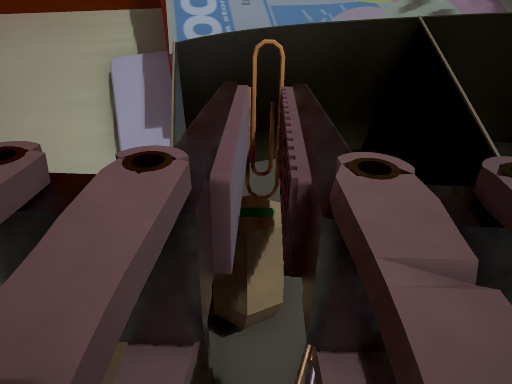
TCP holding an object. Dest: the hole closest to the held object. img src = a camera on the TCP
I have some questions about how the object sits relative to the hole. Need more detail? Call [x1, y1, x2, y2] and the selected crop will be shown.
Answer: [170, 100, 330, 260]
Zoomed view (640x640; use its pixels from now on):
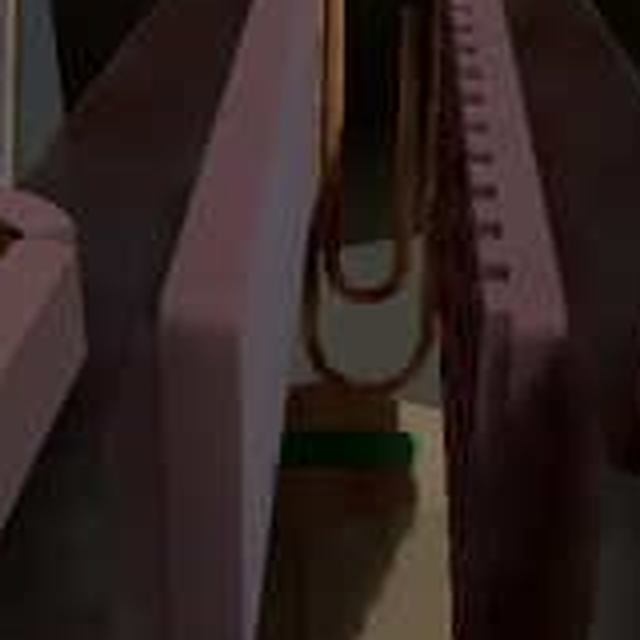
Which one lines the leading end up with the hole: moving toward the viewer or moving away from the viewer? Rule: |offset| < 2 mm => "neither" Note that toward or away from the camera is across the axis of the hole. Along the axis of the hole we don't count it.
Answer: toward
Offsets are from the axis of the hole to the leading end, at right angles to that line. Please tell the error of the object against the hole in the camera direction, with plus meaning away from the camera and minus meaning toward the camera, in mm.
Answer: +2.8 mm
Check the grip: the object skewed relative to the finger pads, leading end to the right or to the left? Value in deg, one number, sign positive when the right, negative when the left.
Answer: 0
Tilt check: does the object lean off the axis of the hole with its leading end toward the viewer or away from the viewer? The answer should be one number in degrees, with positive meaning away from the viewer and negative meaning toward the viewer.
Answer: 0
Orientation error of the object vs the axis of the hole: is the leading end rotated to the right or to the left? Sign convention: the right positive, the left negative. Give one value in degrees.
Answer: -1
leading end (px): (367, 395)
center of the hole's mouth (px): (315, 448)
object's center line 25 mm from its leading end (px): (376, 85)
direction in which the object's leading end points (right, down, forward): [-0.02, 0.91, 0.41]
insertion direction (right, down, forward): [-0.01, 0.91, 0.41]
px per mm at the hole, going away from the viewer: 5.8
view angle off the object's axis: 65°
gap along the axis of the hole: 3.3 mm
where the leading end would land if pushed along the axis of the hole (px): (366, 432)
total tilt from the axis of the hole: 1°
